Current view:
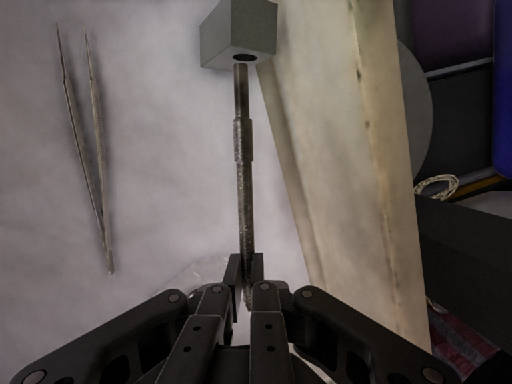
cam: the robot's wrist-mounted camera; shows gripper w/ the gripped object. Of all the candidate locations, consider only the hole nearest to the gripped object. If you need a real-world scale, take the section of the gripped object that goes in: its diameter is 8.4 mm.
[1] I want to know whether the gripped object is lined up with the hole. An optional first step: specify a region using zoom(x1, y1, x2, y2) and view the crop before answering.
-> zoom(190, 20, 290, 120)
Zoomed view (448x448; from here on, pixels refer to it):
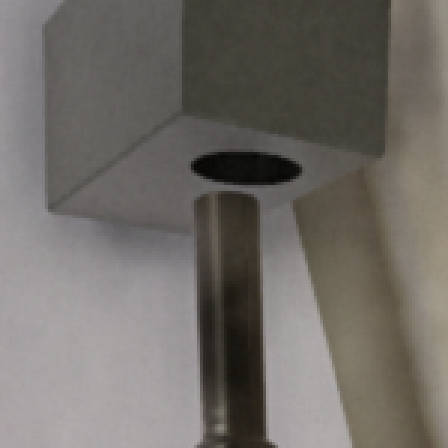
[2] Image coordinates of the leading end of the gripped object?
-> (226, 202)
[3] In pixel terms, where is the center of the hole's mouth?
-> (246, 169)
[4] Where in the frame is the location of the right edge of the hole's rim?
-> (302, 172)
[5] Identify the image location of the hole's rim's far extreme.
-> (245, 185)
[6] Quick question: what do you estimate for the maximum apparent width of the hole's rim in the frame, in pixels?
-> 112
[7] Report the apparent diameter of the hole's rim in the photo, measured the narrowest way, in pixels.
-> 34
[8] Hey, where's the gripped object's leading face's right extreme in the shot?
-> (259, 201)
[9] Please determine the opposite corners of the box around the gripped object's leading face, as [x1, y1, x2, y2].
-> [192, 190, 259, 213]
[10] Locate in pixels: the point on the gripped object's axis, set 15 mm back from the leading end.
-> (230, 327)
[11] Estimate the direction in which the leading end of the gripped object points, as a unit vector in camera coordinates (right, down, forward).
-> [-0.03, -0.99, -0.14]
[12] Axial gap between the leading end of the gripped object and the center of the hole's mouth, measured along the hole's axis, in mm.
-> 4.3 mm
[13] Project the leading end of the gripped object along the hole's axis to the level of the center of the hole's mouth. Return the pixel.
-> (226, 165)
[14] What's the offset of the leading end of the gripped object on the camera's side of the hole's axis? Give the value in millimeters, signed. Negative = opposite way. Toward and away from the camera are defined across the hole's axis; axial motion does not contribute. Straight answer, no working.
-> 1.4
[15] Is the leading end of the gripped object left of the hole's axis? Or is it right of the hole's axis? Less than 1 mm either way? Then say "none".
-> Left
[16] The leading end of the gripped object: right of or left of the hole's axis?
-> Left
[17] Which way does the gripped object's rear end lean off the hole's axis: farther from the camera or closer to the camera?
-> Closer
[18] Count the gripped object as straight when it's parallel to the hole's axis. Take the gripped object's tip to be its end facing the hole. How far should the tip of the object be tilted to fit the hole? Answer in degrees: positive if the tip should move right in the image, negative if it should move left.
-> +3°
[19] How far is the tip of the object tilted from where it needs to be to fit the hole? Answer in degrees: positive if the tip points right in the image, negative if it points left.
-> -3°
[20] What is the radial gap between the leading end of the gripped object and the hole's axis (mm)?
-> 2.9
